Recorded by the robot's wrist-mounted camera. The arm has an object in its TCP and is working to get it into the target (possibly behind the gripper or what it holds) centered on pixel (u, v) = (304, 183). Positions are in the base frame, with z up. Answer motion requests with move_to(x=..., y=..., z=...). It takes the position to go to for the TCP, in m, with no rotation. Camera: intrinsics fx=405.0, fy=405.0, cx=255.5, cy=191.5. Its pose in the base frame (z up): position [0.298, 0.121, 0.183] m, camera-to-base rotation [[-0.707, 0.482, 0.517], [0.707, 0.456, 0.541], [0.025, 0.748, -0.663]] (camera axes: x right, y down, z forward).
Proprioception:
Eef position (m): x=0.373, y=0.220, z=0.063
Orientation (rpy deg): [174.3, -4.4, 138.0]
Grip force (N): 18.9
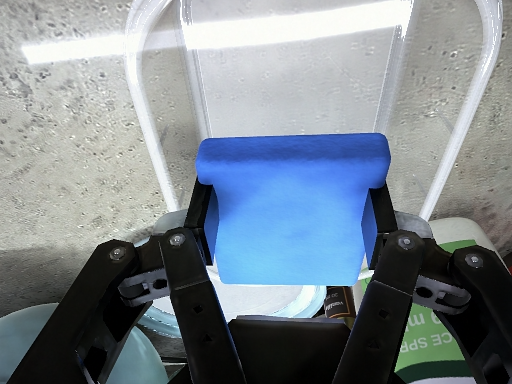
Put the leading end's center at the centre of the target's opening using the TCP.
move_to(x=0.361, y=0.218, z=0.058)
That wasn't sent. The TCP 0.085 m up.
move_to(x=0.373, y=0.220, z=0.148)
